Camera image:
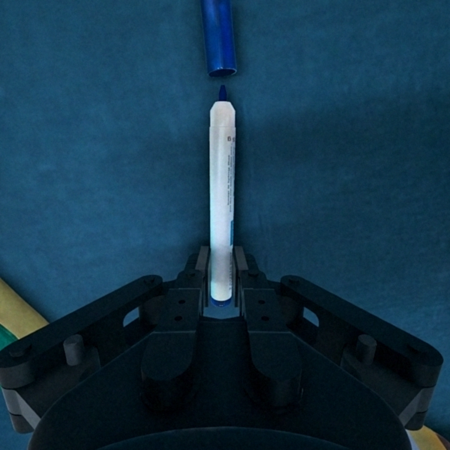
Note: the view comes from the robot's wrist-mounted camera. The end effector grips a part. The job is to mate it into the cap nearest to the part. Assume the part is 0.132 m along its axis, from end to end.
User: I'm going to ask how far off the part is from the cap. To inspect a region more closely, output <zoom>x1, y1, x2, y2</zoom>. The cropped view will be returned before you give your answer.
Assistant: <zoom>170, 60, 280, 170</zoom>
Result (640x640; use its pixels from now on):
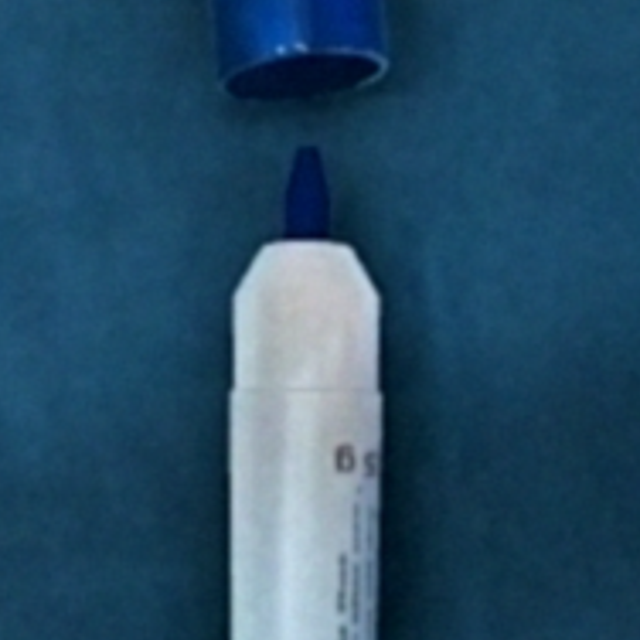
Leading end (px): (307, 148)
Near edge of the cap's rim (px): (301, 54)
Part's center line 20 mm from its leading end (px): (305, 391)
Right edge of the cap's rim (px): (381, 67)
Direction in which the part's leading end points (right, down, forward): [0.01, -0.95, -0.32]
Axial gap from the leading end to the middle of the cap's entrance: 5 mm
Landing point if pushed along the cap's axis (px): (300, 77)
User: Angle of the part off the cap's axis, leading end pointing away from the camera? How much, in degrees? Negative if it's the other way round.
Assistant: 0
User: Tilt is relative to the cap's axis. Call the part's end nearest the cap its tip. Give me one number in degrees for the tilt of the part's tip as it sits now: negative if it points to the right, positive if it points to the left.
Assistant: -7°
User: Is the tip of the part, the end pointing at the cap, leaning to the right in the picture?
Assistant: Yes
